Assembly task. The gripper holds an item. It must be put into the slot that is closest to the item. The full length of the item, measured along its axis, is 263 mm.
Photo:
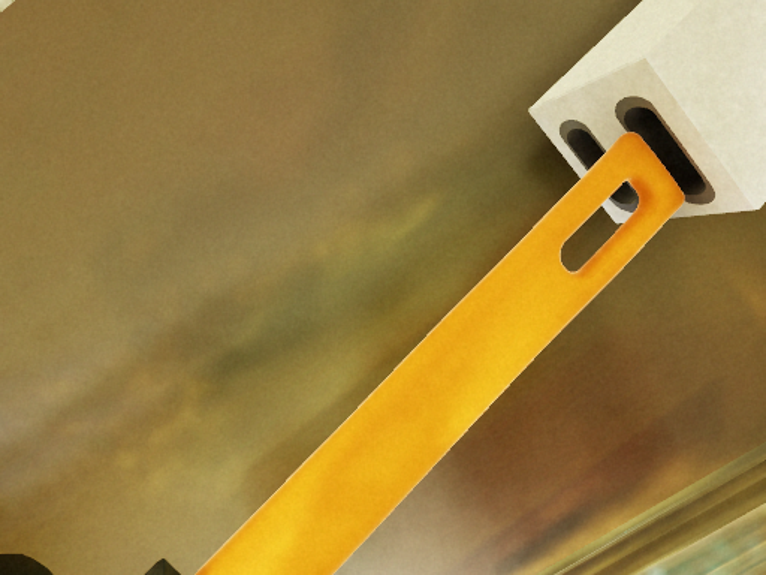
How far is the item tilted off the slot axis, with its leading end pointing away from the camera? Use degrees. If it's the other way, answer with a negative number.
1

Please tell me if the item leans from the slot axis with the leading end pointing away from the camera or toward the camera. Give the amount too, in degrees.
1° away

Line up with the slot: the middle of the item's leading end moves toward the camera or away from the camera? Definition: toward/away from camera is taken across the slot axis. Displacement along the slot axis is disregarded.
toward

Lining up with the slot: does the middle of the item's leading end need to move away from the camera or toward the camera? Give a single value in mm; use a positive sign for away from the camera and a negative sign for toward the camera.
-3.2

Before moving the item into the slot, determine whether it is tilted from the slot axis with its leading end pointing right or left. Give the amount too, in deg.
1° left
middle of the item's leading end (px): (658,164)
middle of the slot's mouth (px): (664,152)
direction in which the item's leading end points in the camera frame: [0.70, -0.69, 0.19]
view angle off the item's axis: 57°
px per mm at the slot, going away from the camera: 2.7
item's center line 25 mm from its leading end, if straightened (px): (584,239)
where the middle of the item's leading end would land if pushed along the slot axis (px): (661,160)
